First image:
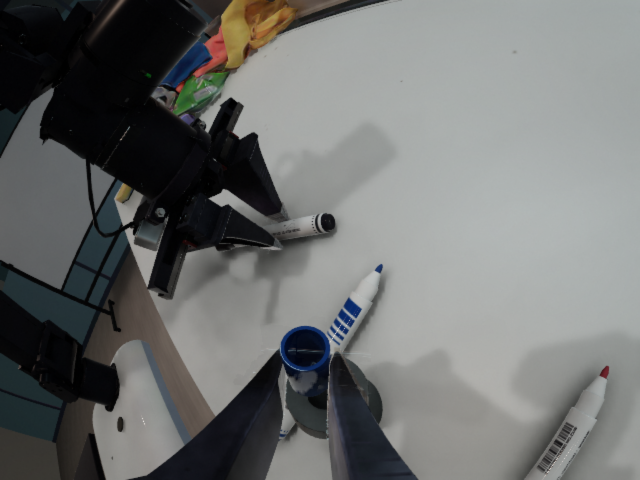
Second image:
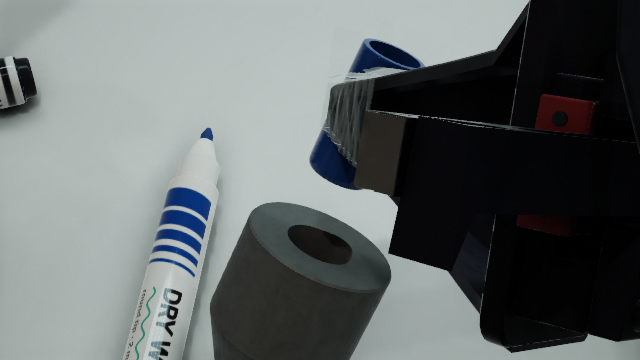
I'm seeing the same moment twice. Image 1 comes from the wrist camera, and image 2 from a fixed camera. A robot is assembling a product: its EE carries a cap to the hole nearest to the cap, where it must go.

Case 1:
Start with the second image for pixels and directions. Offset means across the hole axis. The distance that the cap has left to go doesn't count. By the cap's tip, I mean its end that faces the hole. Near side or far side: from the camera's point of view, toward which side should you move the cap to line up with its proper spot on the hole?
Far side
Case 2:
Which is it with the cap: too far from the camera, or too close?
Too close to the camera, 4.7 mm.
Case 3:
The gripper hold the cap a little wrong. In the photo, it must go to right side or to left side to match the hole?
Right side
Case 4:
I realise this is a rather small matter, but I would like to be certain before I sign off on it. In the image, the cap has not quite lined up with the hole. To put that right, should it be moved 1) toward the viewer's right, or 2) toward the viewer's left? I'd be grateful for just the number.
1
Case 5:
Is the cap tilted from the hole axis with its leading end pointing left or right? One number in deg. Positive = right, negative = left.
0
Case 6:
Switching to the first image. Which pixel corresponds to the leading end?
(311, 378)
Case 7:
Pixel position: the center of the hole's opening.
(327, 391)
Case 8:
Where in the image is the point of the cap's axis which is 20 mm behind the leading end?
(309, 360)
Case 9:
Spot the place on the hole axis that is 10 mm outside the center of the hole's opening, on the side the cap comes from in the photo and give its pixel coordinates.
(327, 385)
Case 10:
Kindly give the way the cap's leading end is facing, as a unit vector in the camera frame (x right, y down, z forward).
[0.02, 0.68, 0.74]
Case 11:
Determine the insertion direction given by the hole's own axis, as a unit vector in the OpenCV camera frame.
[0.02, 0.67, 0.74]
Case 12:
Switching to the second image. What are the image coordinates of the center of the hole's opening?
(321, 244)
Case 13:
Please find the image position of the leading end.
(340, 173)
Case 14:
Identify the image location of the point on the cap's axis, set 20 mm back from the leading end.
(377, 96)
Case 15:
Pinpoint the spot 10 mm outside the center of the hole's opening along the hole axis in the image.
(339, 208)
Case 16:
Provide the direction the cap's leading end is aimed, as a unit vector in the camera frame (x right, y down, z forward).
[-0.40, 0.84, 0.36]
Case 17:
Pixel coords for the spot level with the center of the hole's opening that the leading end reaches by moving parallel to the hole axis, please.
(305, 245)
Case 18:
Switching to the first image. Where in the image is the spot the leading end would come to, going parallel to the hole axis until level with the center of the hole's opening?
(313, 392)
